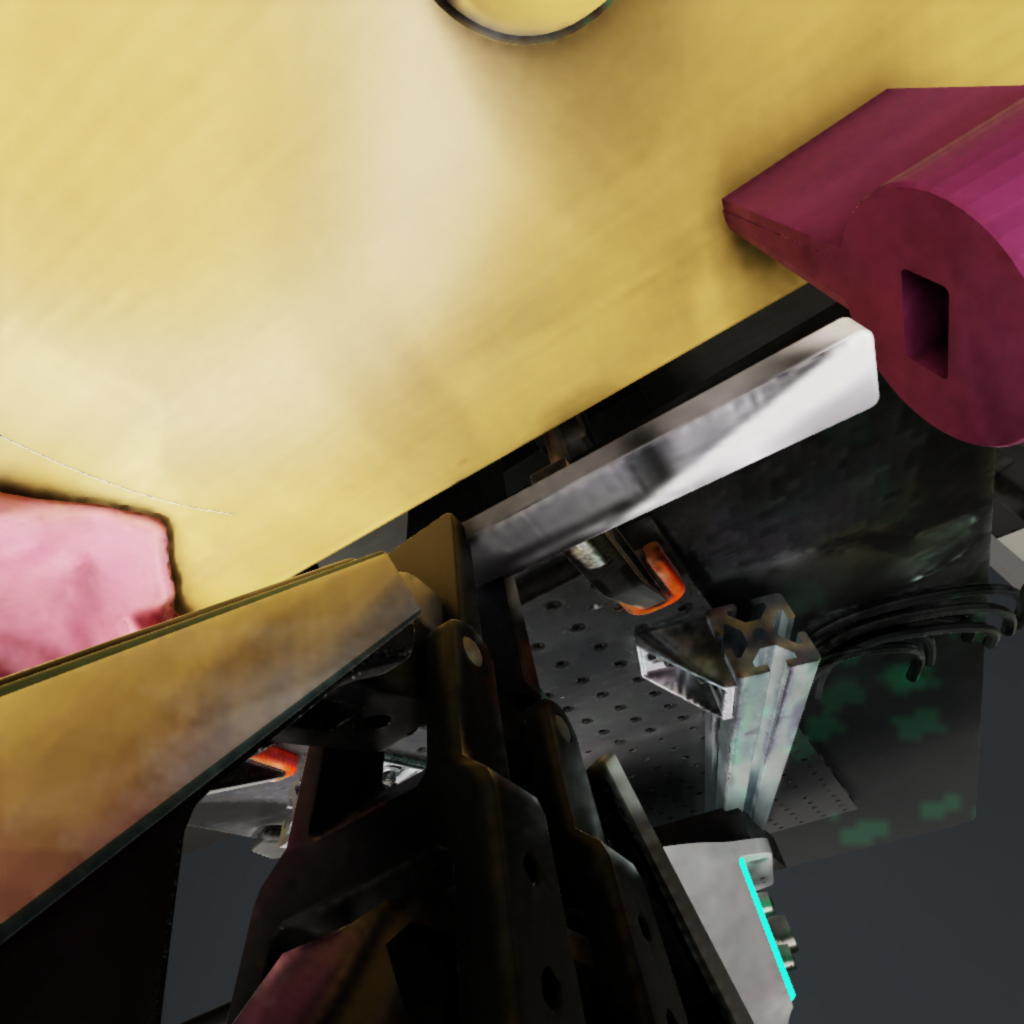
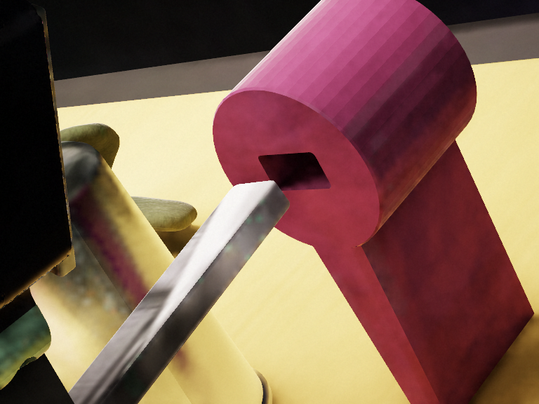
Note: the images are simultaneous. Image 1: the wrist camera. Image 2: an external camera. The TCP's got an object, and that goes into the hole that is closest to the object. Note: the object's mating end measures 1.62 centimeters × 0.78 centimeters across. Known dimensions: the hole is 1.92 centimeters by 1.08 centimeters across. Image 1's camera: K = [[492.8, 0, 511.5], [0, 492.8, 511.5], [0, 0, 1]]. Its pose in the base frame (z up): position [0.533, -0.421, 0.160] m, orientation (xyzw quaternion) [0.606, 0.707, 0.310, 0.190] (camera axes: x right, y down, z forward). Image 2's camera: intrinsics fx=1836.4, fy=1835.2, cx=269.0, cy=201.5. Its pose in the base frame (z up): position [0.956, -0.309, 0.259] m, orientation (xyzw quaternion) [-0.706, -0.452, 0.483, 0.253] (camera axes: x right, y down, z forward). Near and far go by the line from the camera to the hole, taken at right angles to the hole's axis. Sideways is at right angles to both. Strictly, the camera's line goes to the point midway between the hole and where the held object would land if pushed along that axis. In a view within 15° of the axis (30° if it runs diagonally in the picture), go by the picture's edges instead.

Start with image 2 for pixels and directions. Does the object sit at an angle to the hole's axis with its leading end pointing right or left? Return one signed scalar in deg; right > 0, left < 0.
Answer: -4
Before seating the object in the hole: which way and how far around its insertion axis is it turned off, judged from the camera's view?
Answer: counterclockwise 5°
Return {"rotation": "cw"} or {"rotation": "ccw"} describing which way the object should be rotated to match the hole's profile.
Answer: {"rotation": "cw"}
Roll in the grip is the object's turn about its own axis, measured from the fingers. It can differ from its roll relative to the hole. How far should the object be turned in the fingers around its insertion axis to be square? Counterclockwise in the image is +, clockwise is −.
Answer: 2°
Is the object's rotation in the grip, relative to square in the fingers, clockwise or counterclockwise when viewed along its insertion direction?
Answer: Clockwise
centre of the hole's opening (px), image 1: (924, 325)
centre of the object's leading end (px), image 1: (869, 356)
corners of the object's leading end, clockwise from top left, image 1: (848, 311), (874, 327), (888, 399), (864, 380)
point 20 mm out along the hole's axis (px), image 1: (808, 386)
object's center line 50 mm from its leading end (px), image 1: (612, 484)
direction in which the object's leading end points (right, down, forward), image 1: [0.83, -0.43, -0.35]
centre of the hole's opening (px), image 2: (294, 171)
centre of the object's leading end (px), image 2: (263, 192)
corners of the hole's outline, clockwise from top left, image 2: (256, 155), (312, 151), (332, 188), (276, 191)
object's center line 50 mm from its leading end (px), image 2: (149, 337)
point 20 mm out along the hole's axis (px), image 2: (247, 222)
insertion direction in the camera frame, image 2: [0.56, -0.61, 0.57]
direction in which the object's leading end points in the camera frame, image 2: [0.51, -0.65, 0.56]
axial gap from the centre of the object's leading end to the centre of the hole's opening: 10 mm
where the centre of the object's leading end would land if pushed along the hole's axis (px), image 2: (287, 166)
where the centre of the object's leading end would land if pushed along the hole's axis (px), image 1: (931, 323)
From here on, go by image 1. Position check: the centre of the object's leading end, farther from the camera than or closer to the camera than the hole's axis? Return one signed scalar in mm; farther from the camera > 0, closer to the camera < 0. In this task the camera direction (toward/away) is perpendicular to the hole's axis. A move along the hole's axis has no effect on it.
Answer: -2
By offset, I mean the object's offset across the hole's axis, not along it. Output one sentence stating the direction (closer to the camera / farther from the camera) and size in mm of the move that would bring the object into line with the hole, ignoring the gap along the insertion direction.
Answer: Move it 2 mm farther from the camera.
